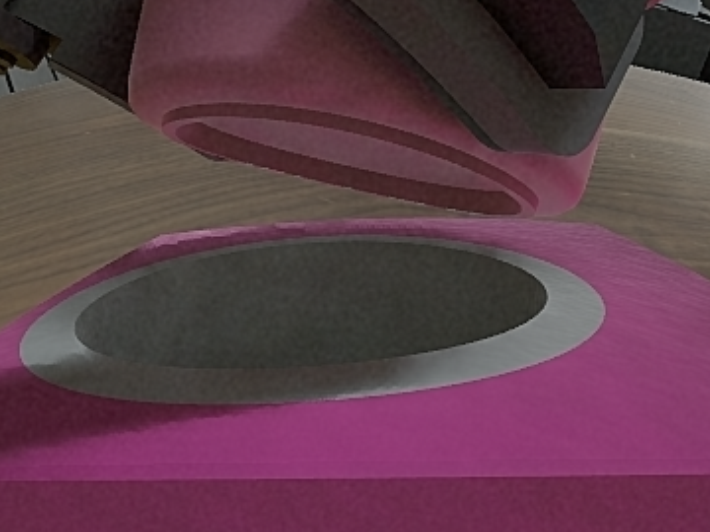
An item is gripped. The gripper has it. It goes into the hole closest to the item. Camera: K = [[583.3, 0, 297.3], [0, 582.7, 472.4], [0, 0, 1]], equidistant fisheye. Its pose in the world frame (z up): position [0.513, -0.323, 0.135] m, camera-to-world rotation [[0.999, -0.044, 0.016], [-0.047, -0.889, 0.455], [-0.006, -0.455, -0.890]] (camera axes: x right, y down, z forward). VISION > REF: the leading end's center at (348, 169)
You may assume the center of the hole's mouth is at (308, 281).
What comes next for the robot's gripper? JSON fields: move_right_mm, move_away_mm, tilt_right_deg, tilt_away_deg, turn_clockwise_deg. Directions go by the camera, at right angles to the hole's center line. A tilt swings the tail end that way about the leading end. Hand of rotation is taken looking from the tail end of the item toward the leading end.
{"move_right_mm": -6.3, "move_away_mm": -0.1, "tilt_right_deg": -16, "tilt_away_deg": -10, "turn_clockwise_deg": 0}
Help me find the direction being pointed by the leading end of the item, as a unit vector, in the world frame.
[-0.25, -0.62, -0.75]
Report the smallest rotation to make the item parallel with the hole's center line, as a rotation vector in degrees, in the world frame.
[9, -15, 9]
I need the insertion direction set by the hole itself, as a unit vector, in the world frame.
[0.05, -0.51, -0.86]
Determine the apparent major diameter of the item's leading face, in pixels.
417
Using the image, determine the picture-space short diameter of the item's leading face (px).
61
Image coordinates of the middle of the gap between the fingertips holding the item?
(359, 91)
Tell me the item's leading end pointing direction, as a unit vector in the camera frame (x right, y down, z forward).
[-0.21, 0.90, 0.38]
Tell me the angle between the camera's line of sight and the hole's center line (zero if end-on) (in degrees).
77
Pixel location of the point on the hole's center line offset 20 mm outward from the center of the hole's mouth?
(296, 133)
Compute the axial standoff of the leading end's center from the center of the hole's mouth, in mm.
15
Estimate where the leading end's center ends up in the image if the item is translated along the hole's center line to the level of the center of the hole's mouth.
(355, 278)
